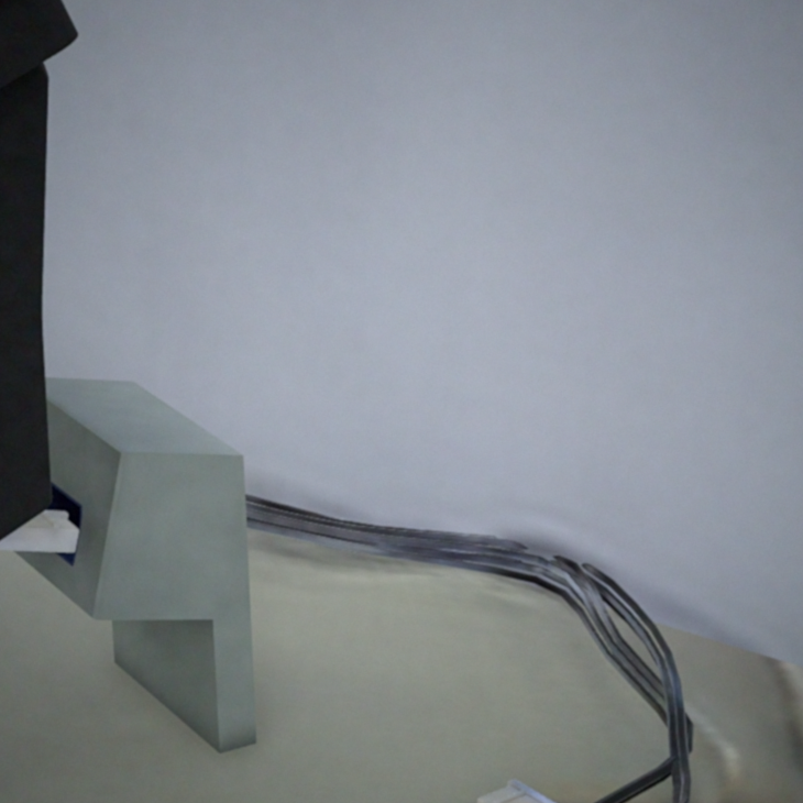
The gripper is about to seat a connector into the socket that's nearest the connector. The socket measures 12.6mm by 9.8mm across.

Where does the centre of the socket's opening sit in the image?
(61, 523)
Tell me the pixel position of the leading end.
(72, 532)
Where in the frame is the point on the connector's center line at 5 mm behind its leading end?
(44, 531)
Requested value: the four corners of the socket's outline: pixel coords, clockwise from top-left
(51, 484), (82, 508), (72, 563), (42, 538)
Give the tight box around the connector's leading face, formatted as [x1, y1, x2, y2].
[61, 511, 82, 552]
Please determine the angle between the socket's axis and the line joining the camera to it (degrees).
64°
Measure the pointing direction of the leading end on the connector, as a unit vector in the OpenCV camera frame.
[0.85, 0.06, 0.53]
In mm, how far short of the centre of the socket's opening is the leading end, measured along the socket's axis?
2.6 mm
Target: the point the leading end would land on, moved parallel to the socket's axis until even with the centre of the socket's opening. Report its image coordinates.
(86, 532)
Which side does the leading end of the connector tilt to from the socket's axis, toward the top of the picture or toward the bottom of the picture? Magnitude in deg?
down, 1°
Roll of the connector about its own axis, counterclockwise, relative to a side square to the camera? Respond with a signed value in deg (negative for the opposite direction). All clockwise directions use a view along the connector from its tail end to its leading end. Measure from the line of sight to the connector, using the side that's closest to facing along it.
-19
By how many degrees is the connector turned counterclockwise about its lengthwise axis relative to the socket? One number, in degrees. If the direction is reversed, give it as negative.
0
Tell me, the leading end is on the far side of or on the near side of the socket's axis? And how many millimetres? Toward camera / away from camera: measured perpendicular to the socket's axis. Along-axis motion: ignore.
near side, 9.2 mm
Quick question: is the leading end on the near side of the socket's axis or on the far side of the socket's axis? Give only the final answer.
near side
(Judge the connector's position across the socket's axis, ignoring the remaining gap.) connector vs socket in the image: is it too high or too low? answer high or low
low
